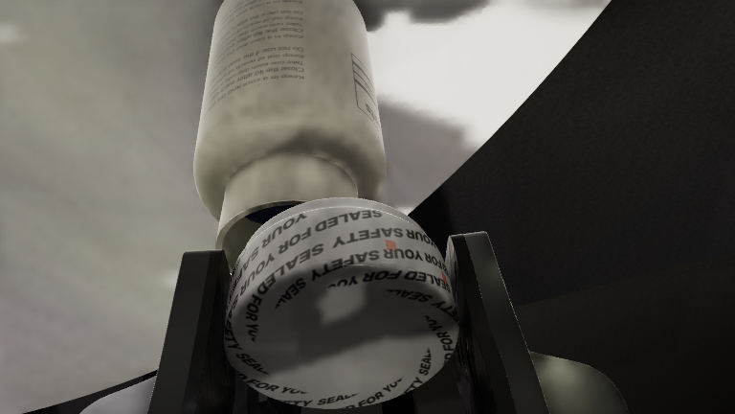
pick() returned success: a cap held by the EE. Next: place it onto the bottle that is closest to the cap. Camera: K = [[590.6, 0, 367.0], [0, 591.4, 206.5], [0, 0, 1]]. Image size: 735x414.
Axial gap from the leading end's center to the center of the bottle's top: 14 mm
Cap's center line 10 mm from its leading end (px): (341, 312)
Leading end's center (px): (338, 271)
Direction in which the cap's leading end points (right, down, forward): [-0.09, -0.64, 0.76]
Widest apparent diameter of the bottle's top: 152 px
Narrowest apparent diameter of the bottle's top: 92 px
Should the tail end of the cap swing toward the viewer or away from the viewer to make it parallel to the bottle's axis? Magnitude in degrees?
Away, 9°
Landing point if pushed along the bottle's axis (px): (335, 215)
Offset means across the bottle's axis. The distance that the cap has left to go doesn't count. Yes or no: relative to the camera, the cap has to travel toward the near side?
No
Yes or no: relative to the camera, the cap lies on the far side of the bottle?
No
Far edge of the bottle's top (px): (295, 293)
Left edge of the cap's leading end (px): (239, 275)
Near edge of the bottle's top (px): (288, 200)
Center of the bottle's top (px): (292, 251)
